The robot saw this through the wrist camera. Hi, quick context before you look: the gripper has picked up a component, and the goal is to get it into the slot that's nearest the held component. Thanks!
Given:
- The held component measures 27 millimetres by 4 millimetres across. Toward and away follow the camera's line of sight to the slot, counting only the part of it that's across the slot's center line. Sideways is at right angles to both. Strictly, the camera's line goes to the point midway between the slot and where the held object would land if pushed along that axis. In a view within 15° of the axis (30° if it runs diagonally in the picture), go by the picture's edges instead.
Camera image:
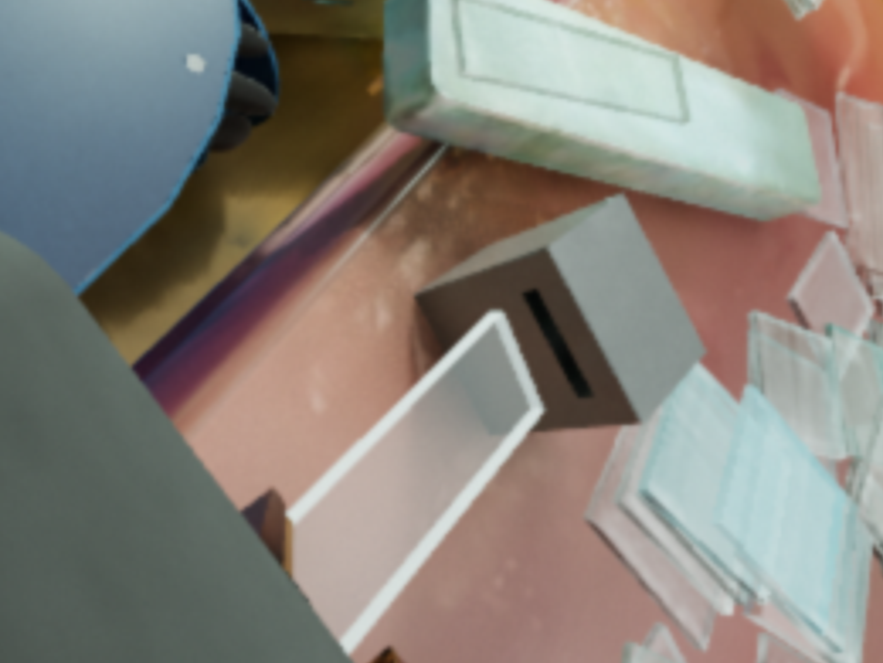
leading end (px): [517, 361]
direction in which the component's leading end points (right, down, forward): [0.58, -0.46, 0.68]

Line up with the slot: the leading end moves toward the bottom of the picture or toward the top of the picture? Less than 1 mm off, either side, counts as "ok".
down

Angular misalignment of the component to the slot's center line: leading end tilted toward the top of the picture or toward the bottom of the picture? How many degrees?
6° up

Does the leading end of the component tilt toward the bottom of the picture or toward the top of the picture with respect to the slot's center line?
up
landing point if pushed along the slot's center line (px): [549, 335]
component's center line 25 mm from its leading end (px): [449, 438]
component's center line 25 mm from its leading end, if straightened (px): [441, 427]

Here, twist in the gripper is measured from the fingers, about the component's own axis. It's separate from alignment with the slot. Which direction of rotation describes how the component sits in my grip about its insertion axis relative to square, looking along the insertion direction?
Clockwise

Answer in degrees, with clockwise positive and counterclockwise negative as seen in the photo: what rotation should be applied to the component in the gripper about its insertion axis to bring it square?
-16°

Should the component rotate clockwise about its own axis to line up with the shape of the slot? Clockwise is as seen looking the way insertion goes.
no

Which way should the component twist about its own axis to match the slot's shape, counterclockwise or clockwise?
counterclockwise
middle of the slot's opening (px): [557, 344]
